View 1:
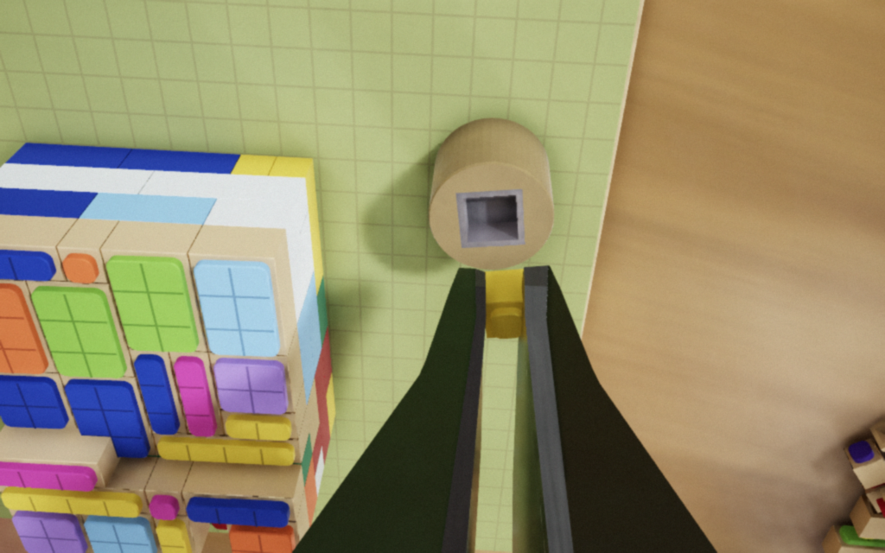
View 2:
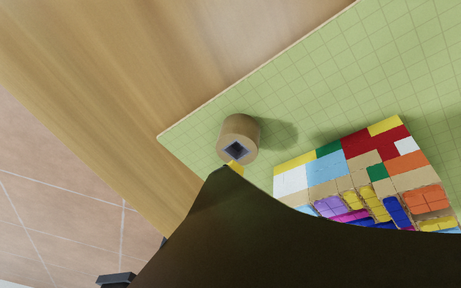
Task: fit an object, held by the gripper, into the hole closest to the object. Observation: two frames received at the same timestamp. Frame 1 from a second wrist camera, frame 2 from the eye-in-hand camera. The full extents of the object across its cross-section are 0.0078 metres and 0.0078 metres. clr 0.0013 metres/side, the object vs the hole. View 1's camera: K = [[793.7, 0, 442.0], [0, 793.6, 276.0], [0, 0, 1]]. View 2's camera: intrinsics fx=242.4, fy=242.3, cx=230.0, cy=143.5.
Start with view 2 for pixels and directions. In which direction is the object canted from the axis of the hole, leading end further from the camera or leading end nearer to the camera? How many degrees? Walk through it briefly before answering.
If it were straight, the object would be seen about 47° from end-on
It's seen about 47° from end-on
Its rear end leans 47 - 47 = 0°
=> 0°
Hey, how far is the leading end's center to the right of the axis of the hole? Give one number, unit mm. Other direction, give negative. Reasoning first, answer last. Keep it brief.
Leading end at [233, 167], hole at [236, 150]
Gap along the axis ≈ 17.5 mm
Pushed straight in, it lands at [237, 144]
Its miss has a component of 0.3 px to the right
Scale that way ≈ 1.76 px/mm
Offset = 0.3 / 1.76 = 0.2 mm
=> 0.2
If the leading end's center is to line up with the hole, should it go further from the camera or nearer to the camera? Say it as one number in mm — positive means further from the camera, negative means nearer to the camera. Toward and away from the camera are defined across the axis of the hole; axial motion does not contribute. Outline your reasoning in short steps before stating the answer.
View 2: leading end at [233, 167], hole at [236, 150]
View 1: leading end at [506, 287], hole at [491, 219]
Let g be the gap along the axis, d the offset away from view 2's camera, and s the offset to the right in view 2
s ≈ 0.2 mm
In view 2 it looks 8.5 mm out along the axis: 0.68 g + 0.73 d = 8.5
In view 1 it looks 12.4 mm out along the axis: 0.53 g - 0.65 d + 0.54 s = 12.4
Solving: g = 17.5 mm, d = -4.6 mm
=> 4.6
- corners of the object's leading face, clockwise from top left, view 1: [483, 271], [526, 268], [529, 303], [487, 305]
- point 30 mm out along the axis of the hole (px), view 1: [490, 314]
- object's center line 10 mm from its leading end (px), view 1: [507, 321]
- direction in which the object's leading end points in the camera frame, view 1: [0.06, -0.58, 0.81]
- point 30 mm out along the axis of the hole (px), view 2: [228, 192]
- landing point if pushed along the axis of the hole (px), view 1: [505, 235]
